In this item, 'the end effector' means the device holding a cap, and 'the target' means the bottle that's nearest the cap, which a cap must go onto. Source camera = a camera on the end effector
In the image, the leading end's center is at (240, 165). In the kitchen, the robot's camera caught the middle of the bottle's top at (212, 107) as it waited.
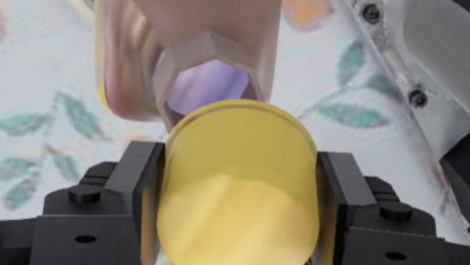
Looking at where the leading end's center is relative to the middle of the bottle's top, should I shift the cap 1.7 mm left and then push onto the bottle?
Not yet. Tilt the cap's back end 12.7° right and 6.9° towards the camera, pivoting on its leading end. Then make that move, and guide it straight on.

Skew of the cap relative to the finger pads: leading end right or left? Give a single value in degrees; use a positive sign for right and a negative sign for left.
+0.1

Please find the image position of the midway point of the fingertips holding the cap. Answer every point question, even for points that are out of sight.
(238, 203)

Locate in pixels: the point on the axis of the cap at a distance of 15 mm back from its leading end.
(238, 211)

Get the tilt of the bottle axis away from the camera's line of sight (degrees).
23.3

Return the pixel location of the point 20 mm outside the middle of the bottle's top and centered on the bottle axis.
(224, 141)

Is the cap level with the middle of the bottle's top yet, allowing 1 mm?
No

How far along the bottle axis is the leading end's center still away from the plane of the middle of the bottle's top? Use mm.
32.3 mm

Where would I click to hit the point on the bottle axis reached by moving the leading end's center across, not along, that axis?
(232, 165)

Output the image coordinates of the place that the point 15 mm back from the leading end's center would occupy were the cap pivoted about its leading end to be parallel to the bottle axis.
(252, 199)

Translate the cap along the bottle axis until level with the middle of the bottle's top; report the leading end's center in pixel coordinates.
(220, 106)
